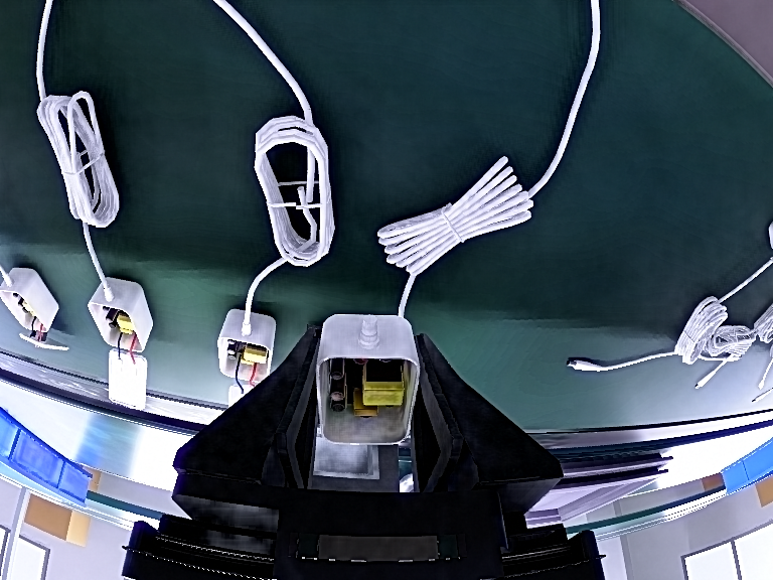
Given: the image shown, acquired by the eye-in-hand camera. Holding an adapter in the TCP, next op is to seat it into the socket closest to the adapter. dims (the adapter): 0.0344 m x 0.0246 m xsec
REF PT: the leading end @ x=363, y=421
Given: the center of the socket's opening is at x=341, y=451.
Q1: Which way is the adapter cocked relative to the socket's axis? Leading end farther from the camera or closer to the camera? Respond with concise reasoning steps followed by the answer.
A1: Leading end at x=363, y=421
50 mm back along its center line: x=368, y=329
If it were straight, that would be at x=391, y=358
The difference has a component of 22.0 px farther from the camera
At about 2.43 px/mm, that's 22.0 / 2.43 = 9.1 mm
Its rear end leans asin(9.1 / 50) = 10° that way, so its leading end points closer to the camera
Answer: Closer

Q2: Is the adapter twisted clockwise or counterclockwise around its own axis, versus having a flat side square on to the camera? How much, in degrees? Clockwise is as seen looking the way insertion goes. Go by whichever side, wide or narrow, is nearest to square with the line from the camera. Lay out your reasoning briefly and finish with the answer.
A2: Across its leading end, its midline runs from x=329, y=421 to x=397, y=421
Square to the camera, that would run from x=329, y=419 to x=397, y=423
So it's rolled about 3° counterclockwise
Answer: Counterclockwise, 3 degrees

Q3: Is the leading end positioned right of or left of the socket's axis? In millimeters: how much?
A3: Right, 4.6 mm

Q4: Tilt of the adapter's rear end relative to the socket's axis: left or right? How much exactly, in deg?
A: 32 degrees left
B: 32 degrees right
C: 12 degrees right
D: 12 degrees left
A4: D

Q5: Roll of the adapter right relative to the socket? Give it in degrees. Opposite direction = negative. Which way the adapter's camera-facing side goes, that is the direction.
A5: 0

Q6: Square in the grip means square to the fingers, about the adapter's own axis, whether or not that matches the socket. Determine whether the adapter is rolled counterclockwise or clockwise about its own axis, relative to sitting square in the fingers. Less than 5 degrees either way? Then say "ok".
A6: ok

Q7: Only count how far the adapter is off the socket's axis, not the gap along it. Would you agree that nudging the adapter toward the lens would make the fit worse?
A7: Yes

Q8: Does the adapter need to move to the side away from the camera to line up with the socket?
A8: Yes
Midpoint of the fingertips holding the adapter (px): x=367, y=341
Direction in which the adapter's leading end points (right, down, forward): [-0.07, 0.84, 0.53]
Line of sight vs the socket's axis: 21 degrees
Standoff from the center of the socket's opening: 53.0 mm
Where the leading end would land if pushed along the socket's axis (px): x=346, y=460
